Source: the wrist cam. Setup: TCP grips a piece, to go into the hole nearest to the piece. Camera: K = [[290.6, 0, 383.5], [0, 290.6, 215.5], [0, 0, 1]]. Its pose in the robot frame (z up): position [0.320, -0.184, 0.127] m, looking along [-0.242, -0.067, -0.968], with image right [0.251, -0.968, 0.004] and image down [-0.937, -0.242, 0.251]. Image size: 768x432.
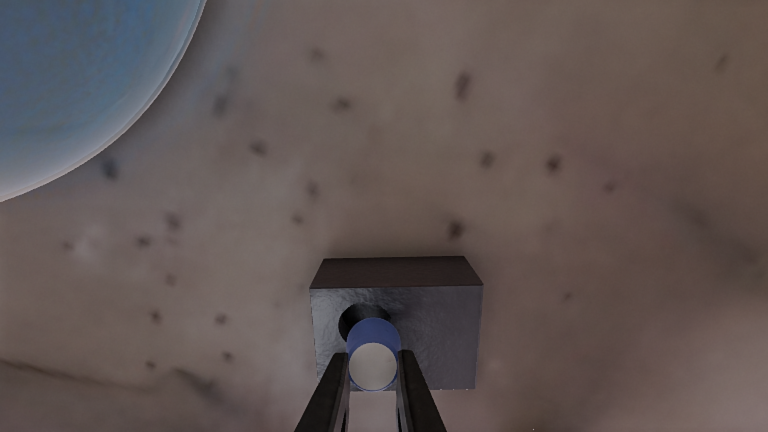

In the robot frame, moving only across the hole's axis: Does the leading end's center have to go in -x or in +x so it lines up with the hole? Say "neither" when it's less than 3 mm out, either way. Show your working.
Move right ≈ -3.6 mm, along [0.18, -0.98, 0.00]
Move away from the camera ≈ -2.0 mm, along [-0.98, -0.18, 0.00]
x: -3.6 × 0.18 + -2.0 × -0.98 = 1.3 mm
=> neither
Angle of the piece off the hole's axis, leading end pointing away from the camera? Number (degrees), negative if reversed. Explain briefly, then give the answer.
Leading end at (373, 343)
10 mm back along its center line: (373, 357)
If it were straight, that would be at (372, 364)
The difference has a component of 6.0 px toward the camera
At about 2.54 px/mm, that's 6.0 / 2.54 = 2.4 mm
Its tail end leans asin(2.4 / 10) = 14° that way, so its leading end points away from the camera
=> 14
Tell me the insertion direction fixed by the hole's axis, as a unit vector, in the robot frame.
[0.00, 0.00, -1.00]
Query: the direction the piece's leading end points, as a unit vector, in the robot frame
[-0.23, -0.04, -0.97]
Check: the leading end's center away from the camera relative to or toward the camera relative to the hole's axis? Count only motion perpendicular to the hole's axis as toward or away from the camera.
away
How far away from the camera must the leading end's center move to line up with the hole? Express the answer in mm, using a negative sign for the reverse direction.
-2.0
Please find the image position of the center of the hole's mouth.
(365, 326)
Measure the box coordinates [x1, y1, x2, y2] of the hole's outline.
[338, 302, 392, 349]
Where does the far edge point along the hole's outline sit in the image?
(363, 349)
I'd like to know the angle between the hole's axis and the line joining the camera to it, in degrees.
35
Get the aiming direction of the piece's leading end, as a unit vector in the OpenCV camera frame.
[-0.02, -0.02, 1.00]
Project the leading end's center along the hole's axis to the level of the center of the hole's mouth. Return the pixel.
(374, 331)
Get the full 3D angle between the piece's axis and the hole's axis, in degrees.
14
